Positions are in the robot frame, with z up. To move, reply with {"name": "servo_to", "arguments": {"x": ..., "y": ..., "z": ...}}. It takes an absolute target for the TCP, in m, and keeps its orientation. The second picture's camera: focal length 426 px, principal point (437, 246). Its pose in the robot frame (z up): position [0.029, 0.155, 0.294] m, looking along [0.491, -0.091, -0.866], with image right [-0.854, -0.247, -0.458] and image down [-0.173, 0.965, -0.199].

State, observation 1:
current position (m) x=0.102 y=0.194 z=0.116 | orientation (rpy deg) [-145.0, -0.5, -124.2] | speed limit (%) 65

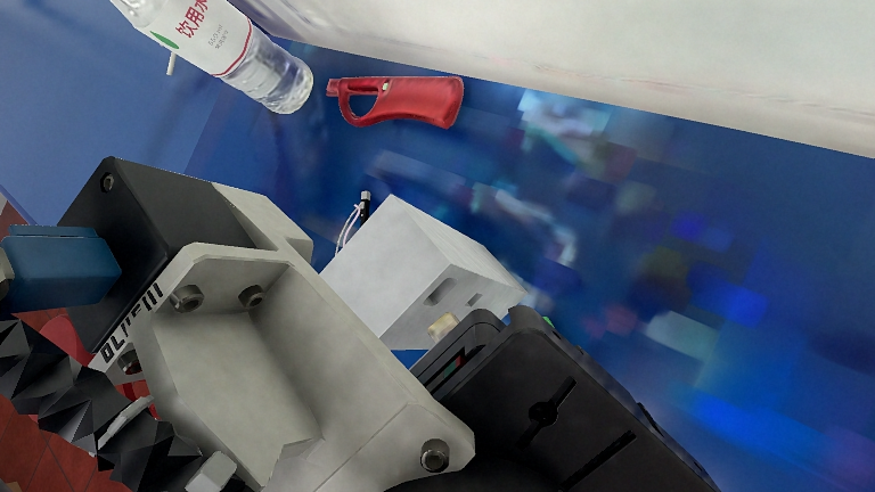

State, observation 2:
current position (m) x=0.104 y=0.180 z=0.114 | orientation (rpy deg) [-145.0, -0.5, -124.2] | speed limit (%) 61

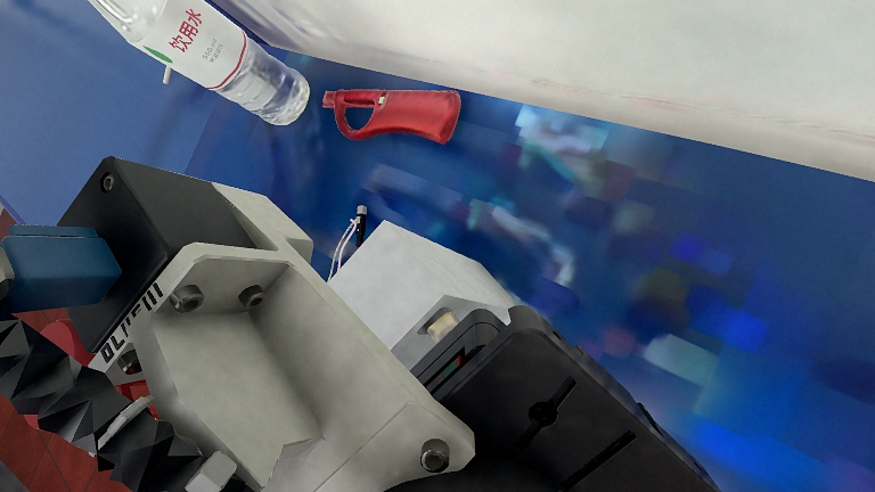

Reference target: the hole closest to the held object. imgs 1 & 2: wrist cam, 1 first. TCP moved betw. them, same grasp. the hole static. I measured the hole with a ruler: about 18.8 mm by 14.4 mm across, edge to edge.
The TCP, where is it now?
x=0.104 y=0.180 z=0.114
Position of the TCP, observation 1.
x=0.102 y=0.194 z=0.116
